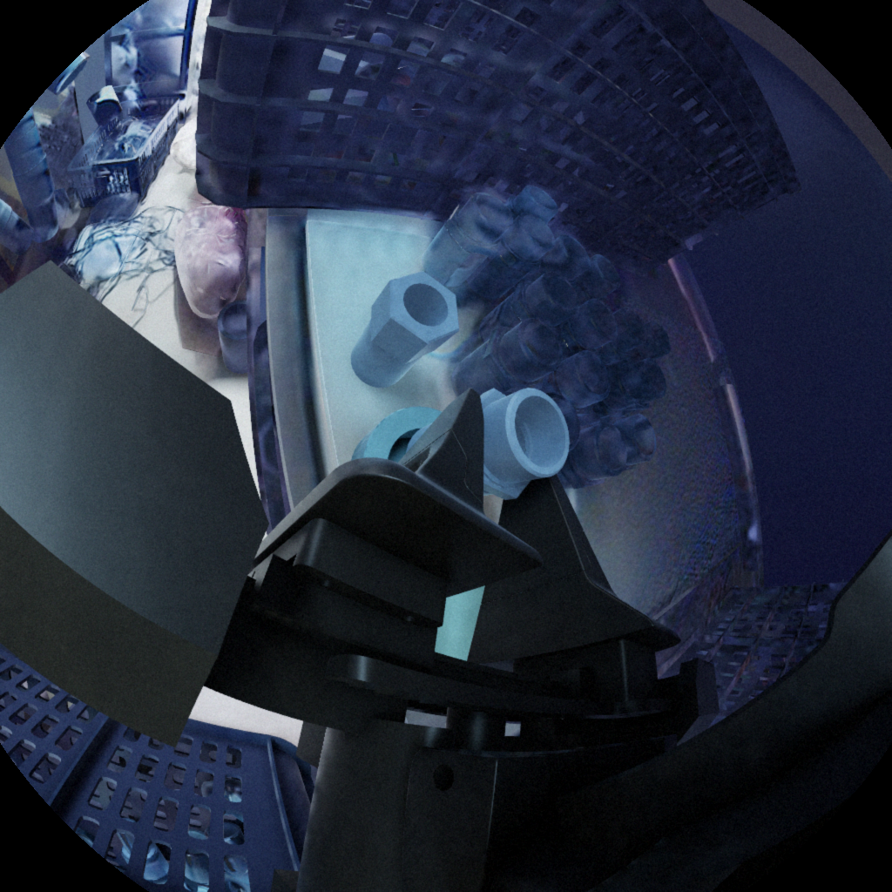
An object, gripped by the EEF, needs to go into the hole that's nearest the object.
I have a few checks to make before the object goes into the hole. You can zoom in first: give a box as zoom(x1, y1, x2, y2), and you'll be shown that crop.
zoom(300, 300, 580, 580)
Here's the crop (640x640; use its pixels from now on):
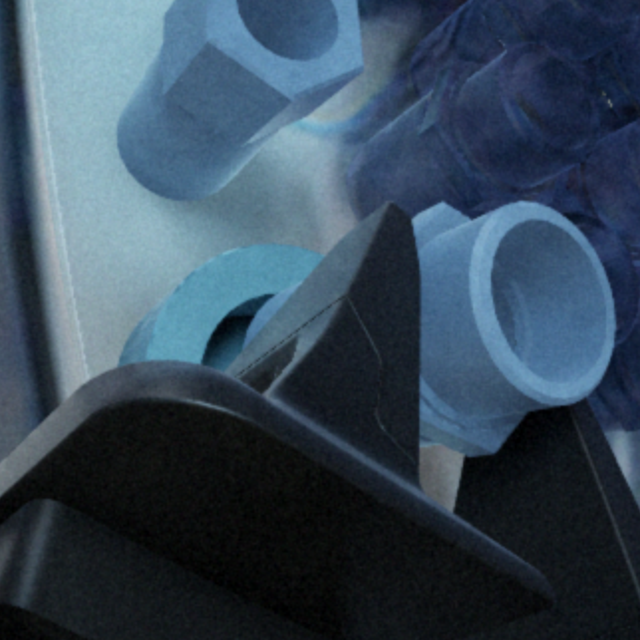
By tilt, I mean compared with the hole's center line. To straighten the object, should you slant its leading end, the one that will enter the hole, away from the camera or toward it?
away
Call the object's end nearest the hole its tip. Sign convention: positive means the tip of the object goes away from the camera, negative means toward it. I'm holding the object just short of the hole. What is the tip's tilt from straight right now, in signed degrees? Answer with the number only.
-4
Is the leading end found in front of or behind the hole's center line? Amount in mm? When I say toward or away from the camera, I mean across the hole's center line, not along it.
behind, 3.5 mm
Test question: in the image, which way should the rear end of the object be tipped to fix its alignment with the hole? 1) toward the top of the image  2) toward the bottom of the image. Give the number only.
1
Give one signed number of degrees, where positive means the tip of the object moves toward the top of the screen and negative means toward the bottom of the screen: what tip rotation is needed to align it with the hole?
-2
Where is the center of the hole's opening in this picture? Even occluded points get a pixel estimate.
(289, 385)
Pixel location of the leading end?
(318, 371)
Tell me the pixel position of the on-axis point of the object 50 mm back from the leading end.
(520, 310)
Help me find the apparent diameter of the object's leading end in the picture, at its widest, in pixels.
176 px
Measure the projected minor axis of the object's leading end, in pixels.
148 px
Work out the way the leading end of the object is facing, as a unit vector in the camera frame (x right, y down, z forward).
[-0.53, 0.19, 0.83]
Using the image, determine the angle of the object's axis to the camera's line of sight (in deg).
32 degrees
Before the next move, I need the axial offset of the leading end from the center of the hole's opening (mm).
5.5 mm
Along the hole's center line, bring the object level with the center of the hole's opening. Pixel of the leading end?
(305, 376)
